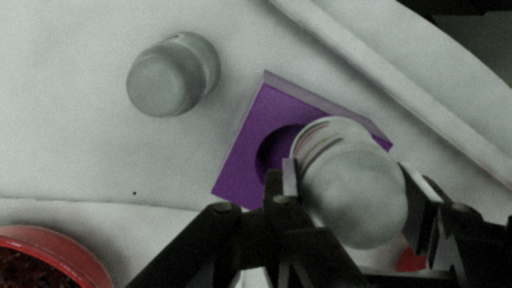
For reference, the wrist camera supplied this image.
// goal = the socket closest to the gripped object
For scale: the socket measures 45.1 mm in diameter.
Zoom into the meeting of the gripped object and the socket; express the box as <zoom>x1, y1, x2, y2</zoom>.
<zoom>250, 30, 490, 270</zoom>
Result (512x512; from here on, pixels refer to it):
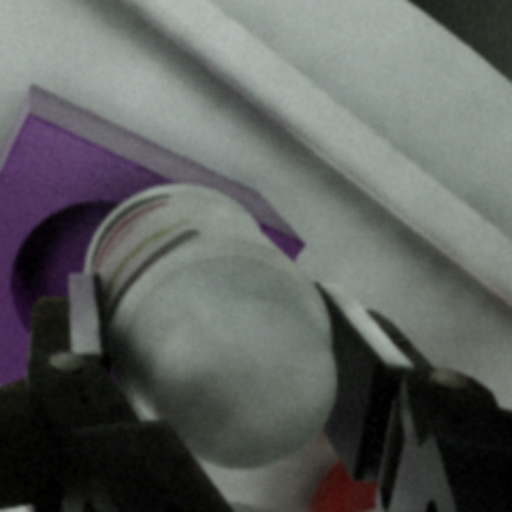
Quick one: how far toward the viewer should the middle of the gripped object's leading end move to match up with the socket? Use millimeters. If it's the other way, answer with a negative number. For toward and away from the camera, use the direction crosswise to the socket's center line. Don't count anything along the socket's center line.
-2.5
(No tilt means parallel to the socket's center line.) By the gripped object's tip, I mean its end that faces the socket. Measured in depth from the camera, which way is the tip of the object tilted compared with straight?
Away from the camera
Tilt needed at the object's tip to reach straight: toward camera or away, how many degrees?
Toward, 6°
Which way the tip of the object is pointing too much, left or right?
It points too much to the left.
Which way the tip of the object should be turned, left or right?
It should be turned to the right.
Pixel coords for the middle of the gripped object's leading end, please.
(175, 274)
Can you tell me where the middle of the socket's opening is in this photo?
(98, 285)
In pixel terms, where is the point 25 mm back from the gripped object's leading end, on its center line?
(194, 305)
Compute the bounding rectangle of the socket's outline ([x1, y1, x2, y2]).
[11, 201, 187, 363]
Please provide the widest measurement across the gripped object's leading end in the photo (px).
187
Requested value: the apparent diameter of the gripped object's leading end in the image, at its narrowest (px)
176
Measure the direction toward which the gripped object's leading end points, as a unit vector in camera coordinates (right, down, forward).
[0.04, -0.22, 0.97]
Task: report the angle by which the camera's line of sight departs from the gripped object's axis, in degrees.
18
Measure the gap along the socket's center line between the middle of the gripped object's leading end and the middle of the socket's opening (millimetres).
11.8
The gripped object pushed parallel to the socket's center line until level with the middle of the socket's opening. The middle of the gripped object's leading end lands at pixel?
(168, 256)
